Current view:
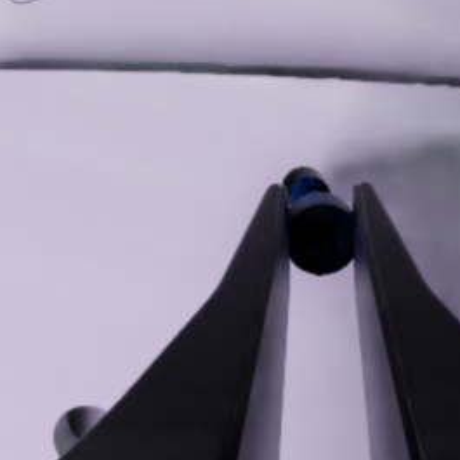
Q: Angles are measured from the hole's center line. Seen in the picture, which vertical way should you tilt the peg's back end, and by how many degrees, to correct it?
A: Up, 8°

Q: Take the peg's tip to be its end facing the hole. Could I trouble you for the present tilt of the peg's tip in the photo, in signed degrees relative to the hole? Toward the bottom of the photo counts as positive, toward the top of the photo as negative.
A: -8°

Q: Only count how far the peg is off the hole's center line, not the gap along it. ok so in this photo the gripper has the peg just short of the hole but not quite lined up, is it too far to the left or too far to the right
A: too far to the right

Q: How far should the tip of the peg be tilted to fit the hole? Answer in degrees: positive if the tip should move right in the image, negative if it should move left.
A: +2°
